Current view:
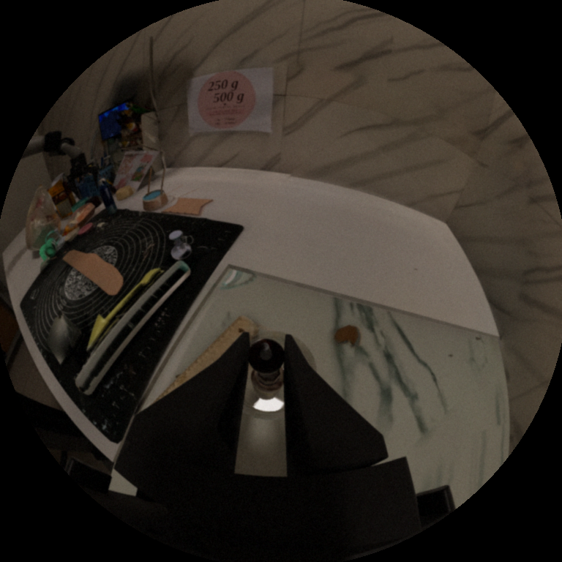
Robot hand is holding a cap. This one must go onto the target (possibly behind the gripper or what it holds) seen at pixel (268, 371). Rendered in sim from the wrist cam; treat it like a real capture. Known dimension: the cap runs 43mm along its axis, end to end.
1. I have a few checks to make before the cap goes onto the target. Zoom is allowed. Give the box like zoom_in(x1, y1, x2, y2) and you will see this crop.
zoom_in(230, 290, 340, 400)
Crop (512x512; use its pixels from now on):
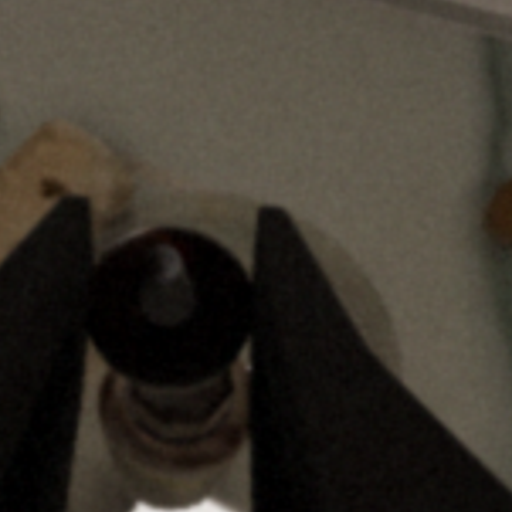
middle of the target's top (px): [181, 376]
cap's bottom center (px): [170, 320]
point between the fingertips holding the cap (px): [173, 237]
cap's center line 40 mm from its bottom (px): [162, 266]
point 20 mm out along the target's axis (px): [184, 337]
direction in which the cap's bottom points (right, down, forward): [-0.05, 0.50, 0.87]
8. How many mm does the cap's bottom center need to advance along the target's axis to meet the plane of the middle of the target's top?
Unclear when looking along the axis: probably 9 to 24 mm. A side view would help.
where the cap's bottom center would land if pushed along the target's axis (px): [169, 350]
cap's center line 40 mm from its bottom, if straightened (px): [175, 189]
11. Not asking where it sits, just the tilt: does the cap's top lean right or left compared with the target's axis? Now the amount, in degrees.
left, 1.1 deg
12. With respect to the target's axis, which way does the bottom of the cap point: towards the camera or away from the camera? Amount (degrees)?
away, 11.1 deg
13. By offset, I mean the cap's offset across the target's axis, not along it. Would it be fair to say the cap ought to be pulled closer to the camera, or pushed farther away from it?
pulled
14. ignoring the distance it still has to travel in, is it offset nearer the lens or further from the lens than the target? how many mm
further from the lens, 4 mm
